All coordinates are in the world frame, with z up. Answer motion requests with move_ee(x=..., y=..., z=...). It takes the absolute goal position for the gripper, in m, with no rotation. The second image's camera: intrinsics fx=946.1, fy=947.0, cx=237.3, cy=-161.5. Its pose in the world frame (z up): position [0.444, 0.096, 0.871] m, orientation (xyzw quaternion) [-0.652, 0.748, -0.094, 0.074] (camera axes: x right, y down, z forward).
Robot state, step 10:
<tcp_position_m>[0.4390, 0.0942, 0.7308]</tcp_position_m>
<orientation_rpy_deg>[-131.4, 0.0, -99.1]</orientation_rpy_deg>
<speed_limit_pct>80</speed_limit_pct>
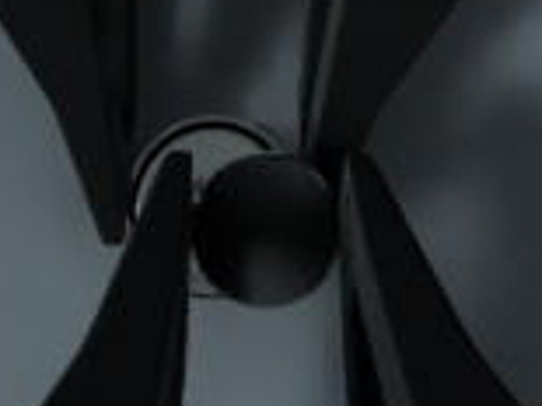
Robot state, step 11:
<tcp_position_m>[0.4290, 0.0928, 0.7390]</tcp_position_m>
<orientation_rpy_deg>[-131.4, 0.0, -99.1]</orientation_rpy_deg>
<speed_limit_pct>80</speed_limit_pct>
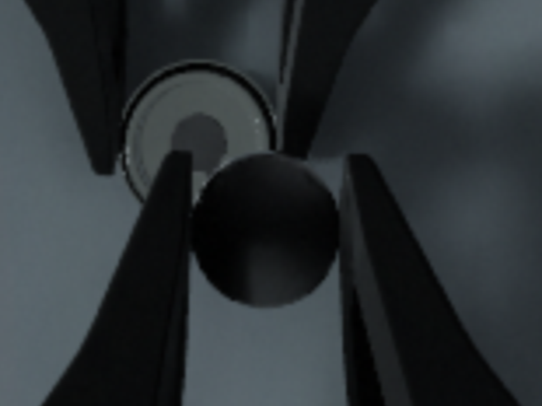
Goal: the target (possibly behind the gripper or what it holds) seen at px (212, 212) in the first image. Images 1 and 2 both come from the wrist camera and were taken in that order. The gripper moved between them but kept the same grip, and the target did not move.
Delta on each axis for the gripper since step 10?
[-0.0100, -0.0014, 0.0082]
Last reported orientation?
[-131.4, 0.0, -99.1]
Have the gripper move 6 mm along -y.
move_ee(x=0.4290, y=0.0868, z=0.7390)
